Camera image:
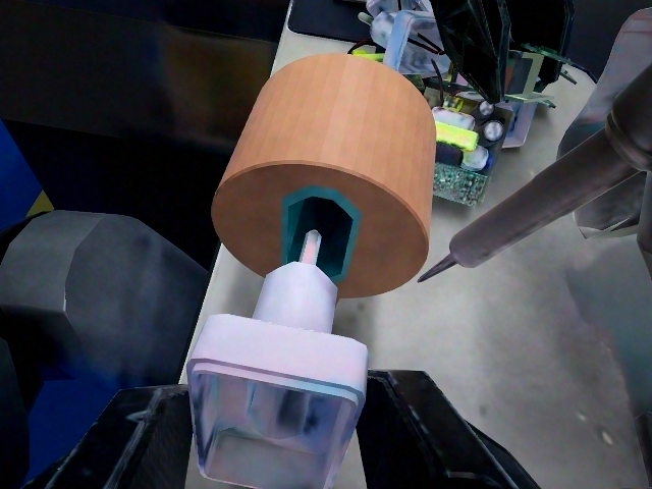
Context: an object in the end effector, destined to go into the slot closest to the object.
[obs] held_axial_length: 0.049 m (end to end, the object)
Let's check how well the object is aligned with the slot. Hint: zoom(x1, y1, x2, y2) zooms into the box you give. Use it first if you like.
zoom(140, 99, 530, 489)
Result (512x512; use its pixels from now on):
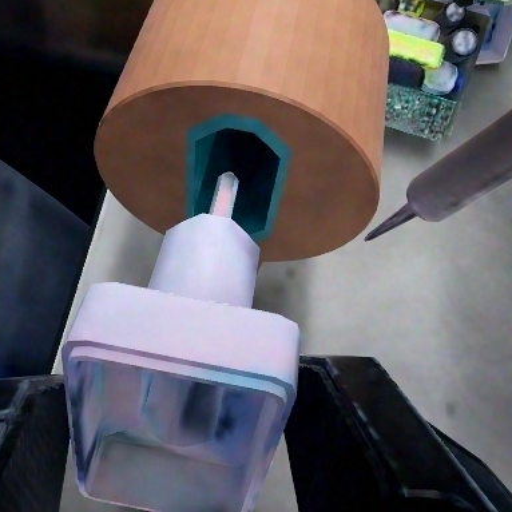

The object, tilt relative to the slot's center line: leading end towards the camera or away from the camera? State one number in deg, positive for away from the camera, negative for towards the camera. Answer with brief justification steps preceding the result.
If it were straight, the object would be seen about 57° from end-on
It's seen about 44° from end-on
Its rear end leans 57 - 44 = 13° towards the camera, so its leading end points away from the camera
Answer: 13

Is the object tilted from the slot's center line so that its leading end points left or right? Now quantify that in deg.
1° left

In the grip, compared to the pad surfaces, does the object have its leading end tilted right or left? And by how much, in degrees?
13° right
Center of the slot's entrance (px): [232, 189]
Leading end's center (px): [223, 212]
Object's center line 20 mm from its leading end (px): [205, 291]
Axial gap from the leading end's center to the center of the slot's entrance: 5.7 mm
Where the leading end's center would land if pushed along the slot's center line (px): [229, 189]
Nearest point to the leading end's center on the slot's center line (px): [227, 212]
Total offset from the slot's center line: 0.8 mm
